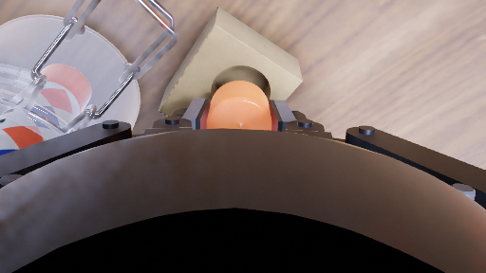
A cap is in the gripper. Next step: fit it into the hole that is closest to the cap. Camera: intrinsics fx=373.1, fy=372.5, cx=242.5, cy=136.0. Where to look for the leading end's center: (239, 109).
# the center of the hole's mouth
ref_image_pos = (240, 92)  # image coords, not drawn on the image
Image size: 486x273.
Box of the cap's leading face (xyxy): [210, 80, 269, 136]
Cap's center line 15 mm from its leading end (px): (239, 120)
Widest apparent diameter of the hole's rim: 60 px
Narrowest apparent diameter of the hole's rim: 51 px
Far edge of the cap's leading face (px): (238, 136)
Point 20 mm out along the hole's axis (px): (240, 116)
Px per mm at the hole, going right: 2.1
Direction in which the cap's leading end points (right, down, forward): [0.00, -0.39, 0.92]
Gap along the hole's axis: 8.6 mm
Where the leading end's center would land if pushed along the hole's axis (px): (239, 99)
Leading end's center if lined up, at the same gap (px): (240, 102)
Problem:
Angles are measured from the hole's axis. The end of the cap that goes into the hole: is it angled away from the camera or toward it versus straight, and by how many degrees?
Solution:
Away from the camera, 15°
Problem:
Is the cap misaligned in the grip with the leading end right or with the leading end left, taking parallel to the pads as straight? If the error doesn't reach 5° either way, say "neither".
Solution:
neither
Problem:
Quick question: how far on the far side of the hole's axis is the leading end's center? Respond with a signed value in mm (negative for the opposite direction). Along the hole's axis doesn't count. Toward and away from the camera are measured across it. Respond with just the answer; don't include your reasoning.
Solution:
3.8
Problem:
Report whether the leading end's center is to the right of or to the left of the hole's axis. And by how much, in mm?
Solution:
Left, 0.3 mm
